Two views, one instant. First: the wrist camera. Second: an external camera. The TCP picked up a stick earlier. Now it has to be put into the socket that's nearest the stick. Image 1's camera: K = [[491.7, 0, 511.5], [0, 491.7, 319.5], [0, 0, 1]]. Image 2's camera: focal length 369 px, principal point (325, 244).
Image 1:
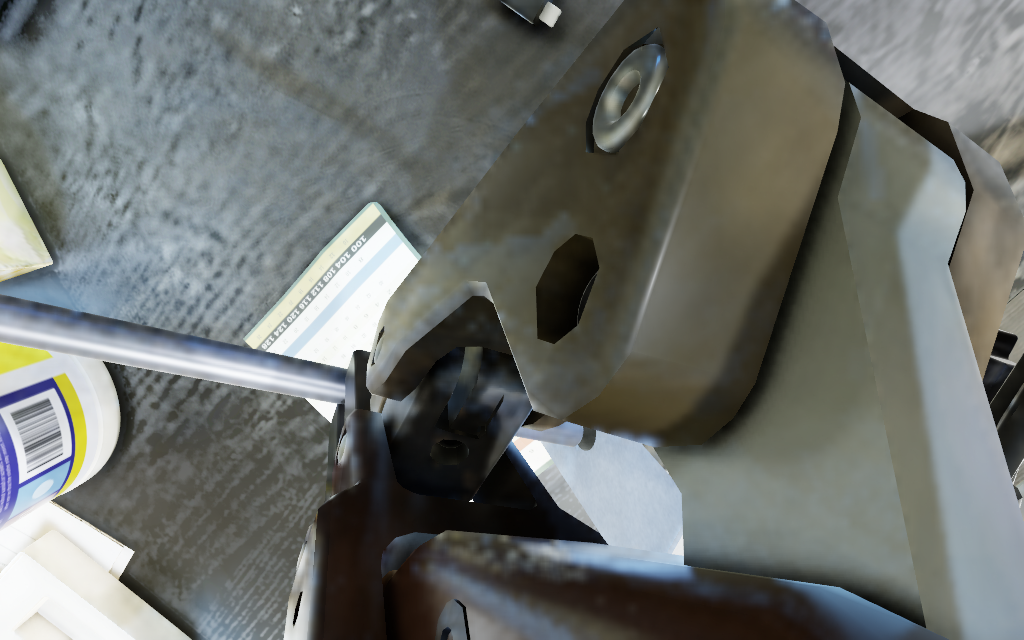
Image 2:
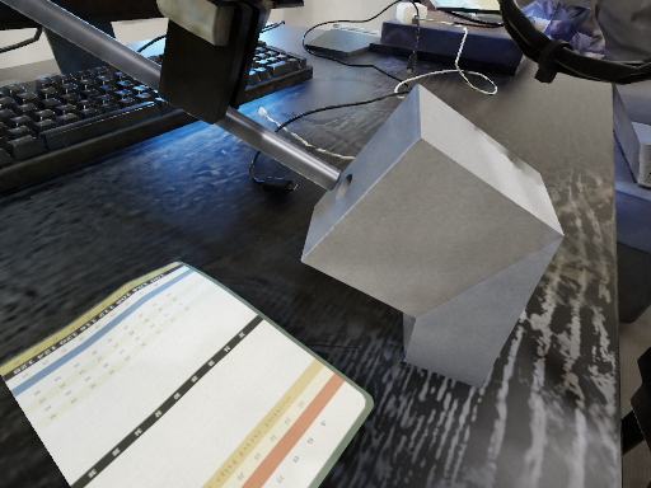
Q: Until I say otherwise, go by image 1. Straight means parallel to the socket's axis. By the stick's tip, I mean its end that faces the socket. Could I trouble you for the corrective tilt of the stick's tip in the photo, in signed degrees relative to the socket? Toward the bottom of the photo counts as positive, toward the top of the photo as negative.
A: -12°

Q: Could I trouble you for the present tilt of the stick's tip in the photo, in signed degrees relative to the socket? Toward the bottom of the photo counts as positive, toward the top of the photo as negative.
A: +12°

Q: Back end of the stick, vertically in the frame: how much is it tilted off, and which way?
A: 12°, up
